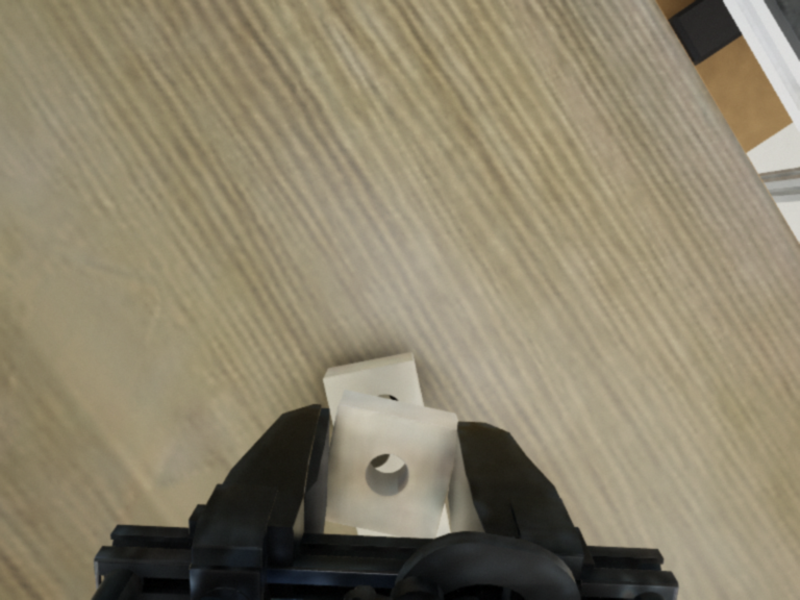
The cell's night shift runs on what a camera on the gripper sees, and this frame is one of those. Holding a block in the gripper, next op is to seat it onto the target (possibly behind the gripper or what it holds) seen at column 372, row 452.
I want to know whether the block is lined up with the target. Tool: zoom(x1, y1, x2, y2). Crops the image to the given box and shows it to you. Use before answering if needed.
zoom(260, 340, 500, 580)
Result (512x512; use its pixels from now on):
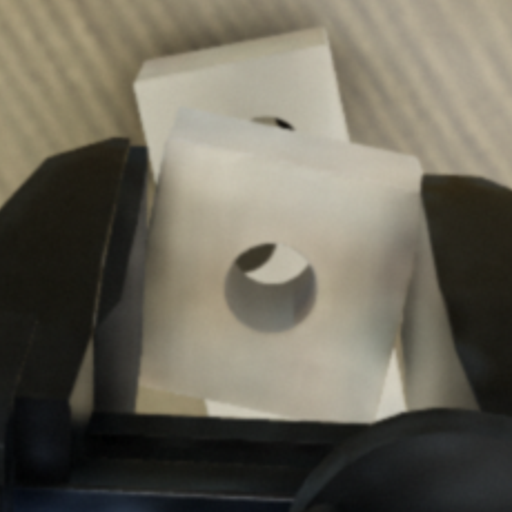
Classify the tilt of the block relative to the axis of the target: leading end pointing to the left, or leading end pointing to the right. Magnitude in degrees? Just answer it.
left, 0.1 degrees
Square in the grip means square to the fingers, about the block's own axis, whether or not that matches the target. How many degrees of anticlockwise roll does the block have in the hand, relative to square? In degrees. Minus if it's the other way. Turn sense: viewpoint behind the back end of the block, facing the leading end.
-9.5
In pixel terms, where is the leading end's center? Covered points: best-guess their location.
(273, 243)
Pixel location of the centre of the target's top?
(240, 239)
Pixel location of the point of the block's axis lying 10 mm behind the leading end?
(272, 273)
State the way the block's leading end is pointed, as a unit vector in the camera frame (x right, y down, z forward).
[-0.01, -0.10, 0.99]
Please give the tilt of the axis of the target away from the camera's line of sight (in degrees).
19.9 degrees
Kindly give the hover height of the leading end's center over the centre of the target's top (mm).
1.3 mm
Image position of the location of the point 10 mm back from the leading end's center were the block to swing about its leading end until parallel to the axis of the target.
(272, 273)
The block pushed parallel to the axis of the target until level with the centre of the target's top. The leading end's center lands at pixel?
(273, 239)
